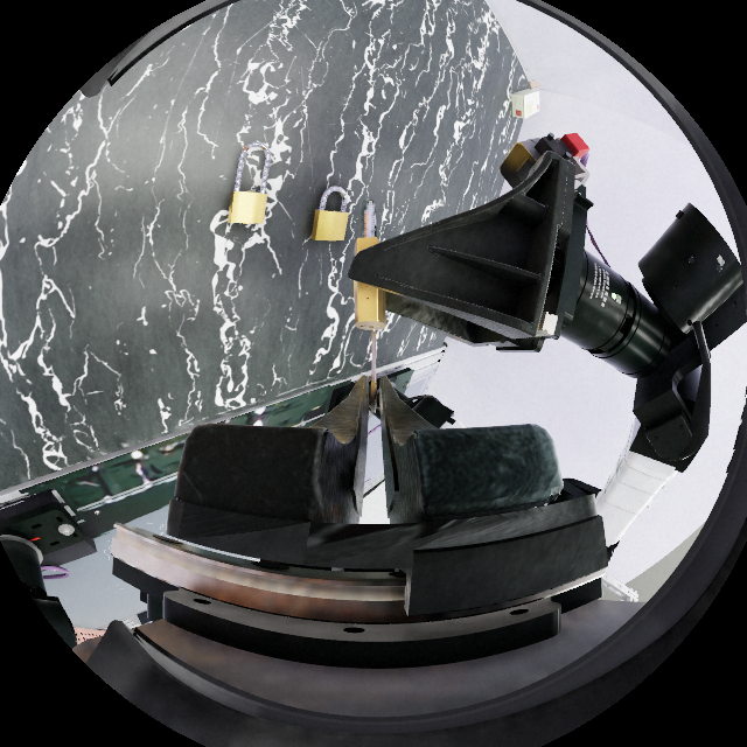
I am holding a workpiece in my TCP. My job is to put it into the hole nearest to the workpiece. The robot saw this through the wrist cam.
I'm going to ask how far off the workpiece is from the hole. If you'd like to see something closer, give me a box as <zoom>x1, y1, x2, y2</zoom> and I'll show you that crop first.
<zoom>300, 280, 420, 400</zoom>
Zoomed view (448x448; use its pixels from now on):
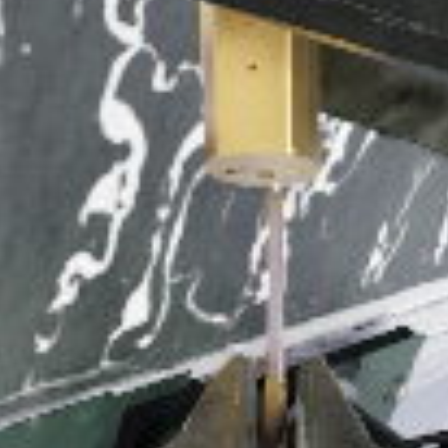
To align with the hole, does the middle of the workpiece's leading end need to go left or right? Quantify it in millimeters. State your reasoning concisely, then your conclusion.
Leading end at (275, 189), hole at (264, 174)
Gap along the axis ≈ 2.1 mm
Pushed straight in, it lands at (275, 174)
Its miss has a component of 11.0 px right
Scale that way ≈ 7.28 px/mm
Offset = 11.0 / 7.28 = 1.5 mm
Final answer: Left, 1.5 mm
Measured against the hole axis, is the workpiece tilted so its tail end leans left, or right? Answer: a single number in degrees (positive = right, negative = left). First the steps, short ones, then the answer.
Leading end at (275, 189)
30 mm back along its center line: (275, 407)
If it were straight, that would be at (278, 406)
The difference has a component of 3.5 px left
At about 7.24 px/mm, that's 3.5 / 7.24 = 0.5 mm
Its tail end leans asin(0.5 / 30) = 1° that way, so its leading end points right
Final answer: -1
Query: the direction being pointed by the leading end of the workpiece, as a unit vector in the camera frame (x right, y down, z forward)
[0.00, -1.00, -0.02]
